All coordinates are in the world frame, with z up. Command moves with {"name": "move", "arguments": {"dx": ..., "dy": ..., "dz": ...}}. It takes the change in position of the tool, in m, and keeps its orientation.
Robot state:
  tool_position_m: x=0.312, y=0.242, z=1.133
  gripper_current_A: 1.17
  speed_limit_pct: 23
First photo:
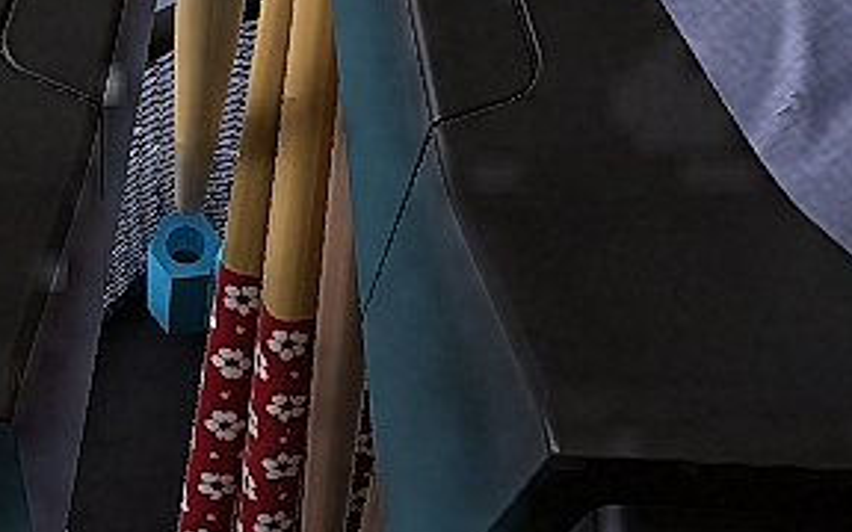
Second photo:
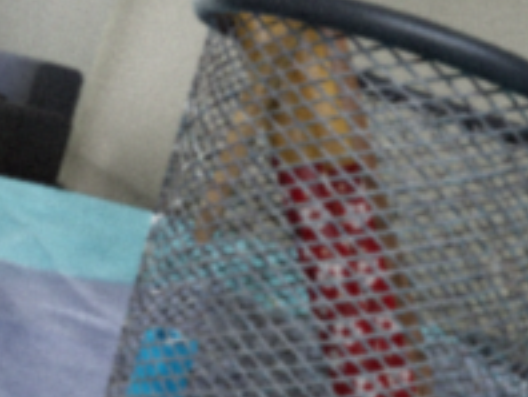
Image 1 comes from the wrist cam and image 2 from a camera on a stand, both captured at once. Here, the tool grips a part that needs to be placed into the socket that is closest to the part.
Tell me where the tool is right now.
x=0.312, y=0.242, z=1.133
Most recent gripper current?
1.17 A
